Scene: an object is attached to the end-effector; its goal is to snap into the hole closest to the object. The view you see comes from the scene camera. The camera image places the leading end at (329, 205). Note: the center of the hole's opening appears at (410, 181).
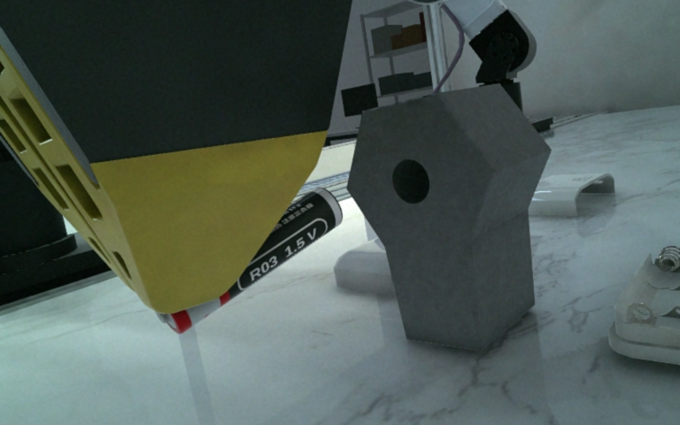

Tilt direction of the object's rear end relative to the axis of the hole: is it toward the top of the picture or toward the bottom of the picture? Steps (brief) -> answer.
Leading end at (329, 205)
30 mm back along its center line: (223, 274)
If it were straight, that would be at (222, 240)
The difference has a component of 33.3 px toward the bottom of the picture
At about 5.04 px/mm, that's 33.3 / 5.04 = 6.6 mm
Its rear end leans asin(6.6 / 30) = 13° that way, so its leading end points toward the top of the picture
So: Down

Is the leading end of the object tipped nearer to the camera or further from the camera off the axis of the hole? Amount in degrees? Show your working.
If it were straight, the object would be seen about 47° from end-on
It's seen about 59° from end-on
Its rear end leans 59 - 47 = 12° further from the camera, so its leading end points nearer to the camera
So: Nearer, 12°

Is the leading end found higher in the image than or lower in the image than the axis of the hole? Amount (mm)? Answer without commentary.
Higher, 0.9 mm

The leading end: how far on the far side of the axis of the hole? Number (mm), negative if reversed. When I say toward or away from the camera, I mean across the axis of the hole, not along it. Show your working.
Leading end at (329, 205), hole at (410, 181)
Gap along the axis ≈ 27.9 mm
Pushed straight in, it lands at (400, 181)
Its miss has a component of 9.0 px further from the camera
Scale that way ≈ 2.97 px/mm
Offset = 9.0 / 2.97 = 3.0 mm
So: 3.0

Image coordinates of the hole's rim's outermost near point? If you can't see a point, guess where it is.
(428, 175)

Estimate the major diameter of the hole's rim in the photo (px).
45 px

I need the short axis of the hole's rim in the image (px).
36 px

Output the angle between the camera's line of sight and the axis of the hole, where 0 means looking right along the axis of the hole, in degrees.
38°
